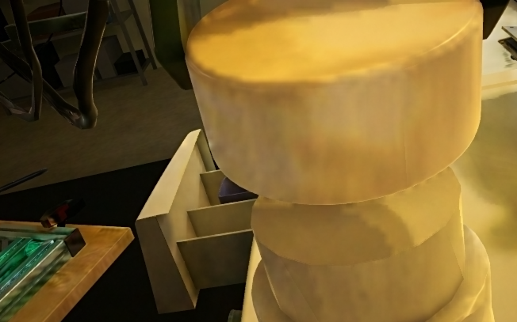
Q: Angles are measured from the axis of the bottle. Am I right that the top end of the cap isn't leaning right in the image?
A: No
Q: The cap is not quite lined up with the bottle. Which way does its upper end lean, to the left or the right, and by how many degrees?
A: To the right, 2°
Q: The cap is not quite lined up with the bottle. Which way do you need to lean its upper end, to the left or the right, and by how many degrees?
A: To the left, 2°
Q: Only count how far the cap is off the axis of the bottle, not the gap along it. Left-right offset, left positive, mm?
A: -1 mm
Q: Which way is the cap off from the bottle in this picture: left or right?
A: right
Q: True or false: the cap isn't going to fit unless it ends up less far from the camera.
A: False
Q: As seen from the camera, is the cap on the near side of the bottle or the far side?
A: near
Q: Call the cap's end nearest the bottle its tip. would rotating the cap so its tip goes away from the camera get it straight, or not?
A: no
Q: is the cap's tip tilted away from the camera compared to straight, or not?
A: yes
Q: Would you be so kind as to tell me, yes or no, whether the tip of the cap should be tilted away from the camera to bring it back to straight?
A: No
